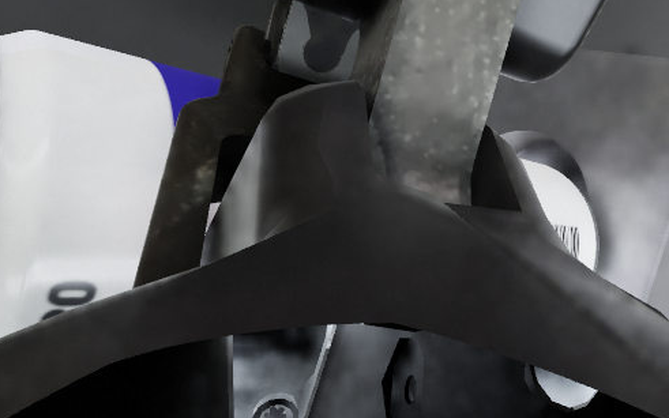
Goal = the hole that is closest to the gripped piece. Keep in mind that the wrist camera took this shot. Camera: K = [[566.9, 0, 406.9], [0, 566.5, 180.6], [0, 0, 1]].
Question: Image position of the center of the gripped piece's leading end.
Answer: (526, 244)
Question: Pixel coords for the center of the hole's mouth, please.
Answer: (513, 210)
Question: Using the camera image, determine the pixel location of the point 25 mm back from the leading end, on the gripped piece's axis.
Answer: (483, 241)
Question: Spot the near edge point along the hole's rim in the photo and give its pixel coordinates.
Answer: (588, 215)
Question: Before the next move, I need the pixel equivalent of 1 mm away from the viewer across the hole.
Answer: 2.2
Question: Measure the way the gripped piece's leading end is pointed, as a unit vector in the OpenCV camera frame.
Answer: [0.72, 0.13, 0.68]
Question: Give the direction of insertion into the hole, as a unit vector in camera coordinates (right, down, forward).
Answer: [0.71, 0.11, 0.70]
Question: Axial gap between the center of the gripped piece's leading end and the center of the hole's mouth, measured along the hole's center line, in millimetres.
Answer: 3 mm
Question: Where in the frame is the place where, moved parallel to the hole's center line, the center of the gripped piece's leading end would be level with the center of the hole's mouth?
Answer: (530, 245)
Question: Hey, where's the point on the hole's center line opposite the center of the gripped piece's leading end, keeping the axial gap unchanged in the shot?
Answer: (509, 209)
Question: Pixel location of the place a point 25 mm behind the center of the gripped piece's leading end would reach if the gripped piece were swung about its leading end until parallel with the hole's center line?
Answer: (484, 242)
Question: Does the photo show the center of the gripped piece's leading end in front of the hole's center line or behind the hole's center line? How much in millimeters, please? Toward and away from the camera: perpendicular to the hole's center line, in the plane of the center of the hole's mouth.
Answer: 9 mm in front
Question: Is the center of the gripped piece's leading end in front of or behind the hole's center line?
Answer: In front
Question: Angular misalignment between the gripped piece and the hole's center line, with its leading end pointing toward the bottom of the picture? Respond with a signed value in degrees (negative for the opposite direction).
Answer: 0.9
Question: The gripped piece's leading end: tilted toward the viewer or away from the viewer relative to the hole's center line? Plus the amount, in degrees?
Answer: 1.2 degrees toward
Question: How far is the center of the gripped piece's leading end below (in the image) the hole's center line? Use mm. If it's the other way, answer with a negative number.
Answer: 12
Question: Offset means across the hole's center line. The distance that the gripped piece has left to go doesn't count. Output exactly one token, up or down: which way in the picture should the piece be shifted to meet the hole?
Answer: up
